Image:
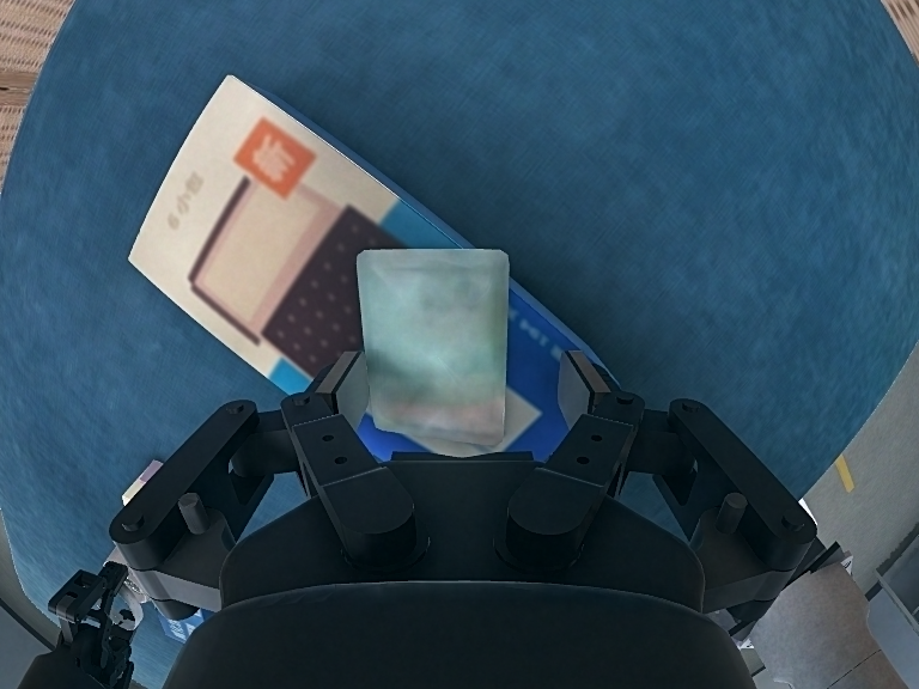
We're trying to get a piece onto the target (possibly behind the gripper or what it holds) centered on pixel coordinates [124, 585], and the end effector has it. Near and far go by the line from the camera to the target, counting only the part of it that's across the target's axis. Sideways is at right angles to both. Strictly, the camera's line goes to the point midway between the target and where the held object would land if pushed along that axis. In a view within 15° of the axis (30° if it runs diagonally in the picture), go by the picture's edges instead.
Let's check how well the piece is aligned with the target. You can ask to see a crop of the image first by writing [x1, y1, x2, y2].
[50, 520, 170, 640]
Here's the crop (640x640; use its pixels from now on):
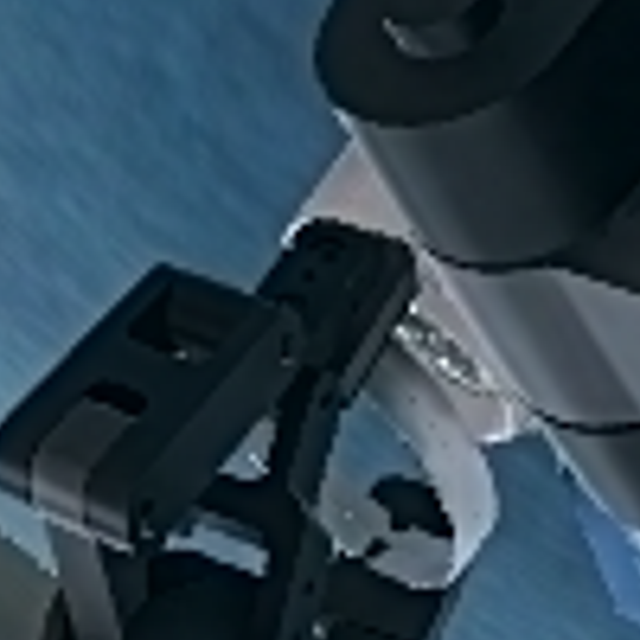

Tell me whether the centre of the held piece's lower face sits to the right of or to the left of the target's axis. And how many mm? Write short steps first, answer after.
Leading end at (370, 412), target at (398, 349)
Gap along the axis ≈ 14.8 mm
Pushed straight on, it lands at (408, 353)
Its miss has a component of 10.9 px to the right
Scale that way ≈ 5.71 px/mm
Offset = 10.9 / 5.71 = 1.9 mm
Answer: Right, 1.9 mm

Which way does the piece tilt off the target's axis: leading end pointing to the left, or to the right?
Right

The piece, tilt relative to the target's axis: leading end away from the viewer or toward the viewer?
Away

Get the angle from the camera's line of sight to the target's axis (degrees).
69 deg

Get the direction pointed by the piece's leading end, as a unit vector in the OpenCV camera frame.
[0.01, -0.12, 0.99]

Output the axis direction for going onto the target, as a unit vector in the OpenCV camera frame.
[-0.01, -0.35, 0.94]

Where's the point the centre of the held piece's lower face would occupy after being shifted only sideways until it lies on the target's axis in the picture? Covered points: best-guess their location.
(360, 408)

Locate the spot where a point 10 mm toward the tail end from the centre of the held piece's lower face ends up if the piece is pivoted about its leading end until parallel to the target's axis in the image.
(345, 452)
